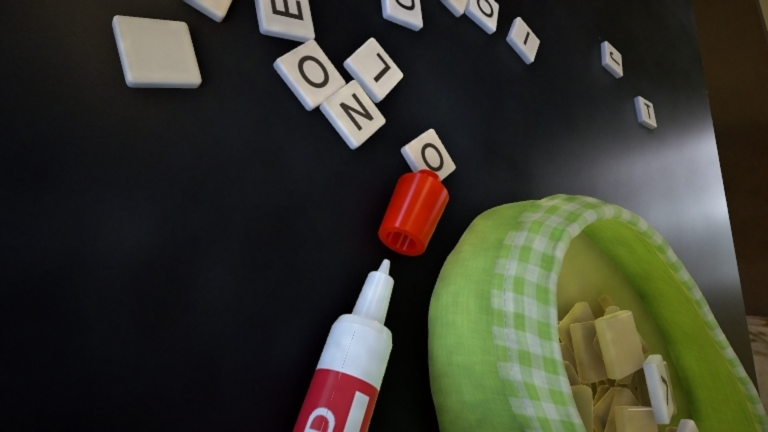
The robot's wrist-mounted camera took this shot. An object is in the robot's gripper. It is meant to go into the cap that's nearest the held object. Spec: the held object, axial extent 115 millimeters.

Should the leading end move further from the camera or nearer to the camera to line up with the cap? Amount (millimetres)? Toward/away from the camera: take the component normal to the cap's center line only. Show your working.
Leading end at (387, 260), cap at (401, 241)
Gap along the axis ≈ 9.0 mm
Pushed straight in, it lands at (397, 237)
Its miss has a component of 2.4 px nearer to the camera
Scale that way ≈ 1.52 px/mm
Offset = 2.4 / 1.52 = 1.6 mm
Final answer: Further, 1.6 mm

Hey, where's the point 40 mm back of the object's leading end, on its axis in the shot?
(344, 388)

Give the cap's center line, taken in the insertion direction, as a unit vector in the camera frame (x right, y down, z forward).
[0.36, -0.77, 0.52]

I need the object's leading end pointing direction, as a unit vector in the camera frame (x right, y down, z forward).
[0.29, -0.80, 0.52]

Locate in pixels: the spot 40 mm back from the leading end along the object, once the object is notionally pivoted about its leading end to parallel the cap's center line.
(333, 384)

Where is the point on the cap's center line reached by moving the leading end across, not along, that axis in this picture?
(391, 264)
